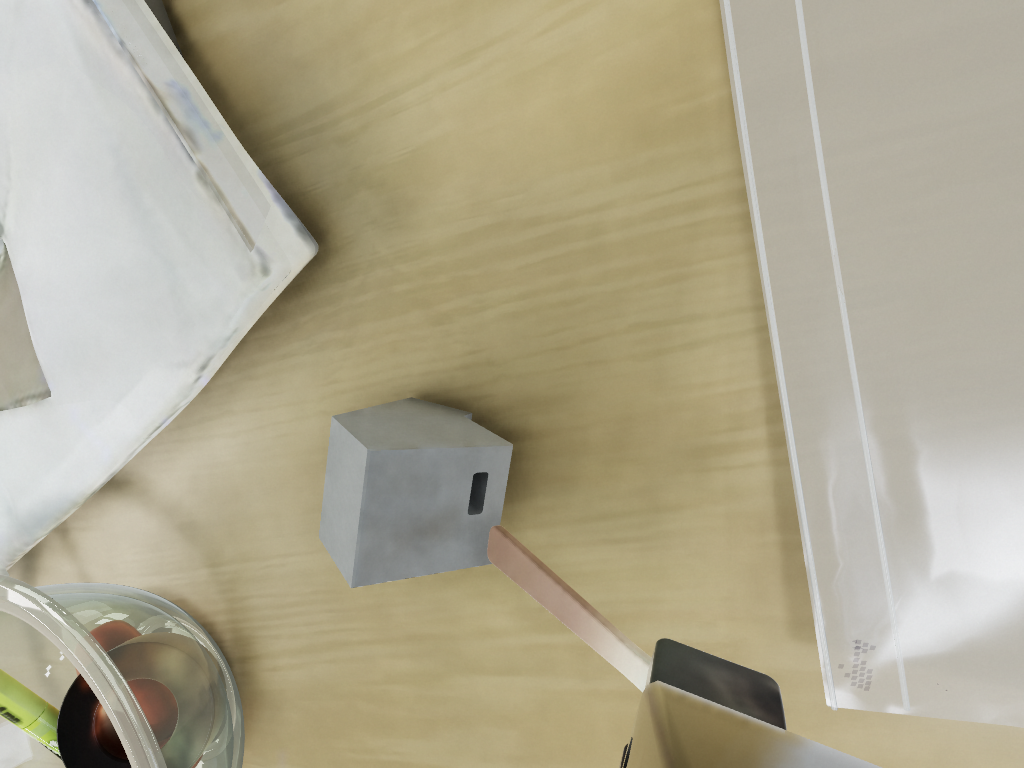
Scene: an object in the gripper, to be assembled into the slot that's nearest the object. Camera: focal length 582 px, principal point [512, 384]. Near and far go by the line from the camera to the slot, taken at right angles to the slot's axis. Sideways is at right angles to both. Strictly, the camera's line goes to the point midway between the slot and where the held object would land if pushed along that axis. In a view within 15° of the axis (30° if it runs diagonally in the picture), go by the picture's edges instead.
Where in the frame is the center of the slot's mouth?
[478, 493]

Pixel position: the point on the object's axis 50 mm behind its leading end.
[602, 636]

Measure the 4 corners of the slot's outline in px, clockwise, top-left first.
[473, 472], [488, 471], [482, 513], [467, 515]

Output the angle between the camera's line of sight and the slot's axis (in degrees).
39.0°

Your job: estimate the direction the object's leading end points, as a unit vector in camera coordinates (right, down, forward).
[-0.54, -0.23, 0.81]

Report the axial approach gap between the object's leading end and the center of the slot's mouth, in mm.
14.7 mm

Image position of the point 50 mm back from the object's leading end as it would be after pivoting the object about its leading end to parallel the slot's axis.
[603, 636]

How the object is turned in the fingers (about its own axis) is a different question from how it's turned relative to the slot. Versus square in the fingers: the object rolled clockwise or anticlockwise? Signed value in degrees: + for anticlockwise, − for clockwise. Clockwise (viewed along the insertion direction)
1.2

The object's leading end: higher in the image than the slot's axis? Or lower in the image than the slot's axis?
Lower

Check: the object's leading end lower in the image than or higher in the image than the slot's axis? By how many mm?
Lower, 8.3 mm

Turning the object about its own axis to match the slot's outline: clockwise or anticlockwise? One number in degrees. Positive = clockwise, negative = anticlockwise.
2.3

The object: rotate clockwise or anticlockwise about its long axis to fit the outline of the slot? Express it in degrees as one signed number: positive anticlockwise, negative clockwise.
-2.3
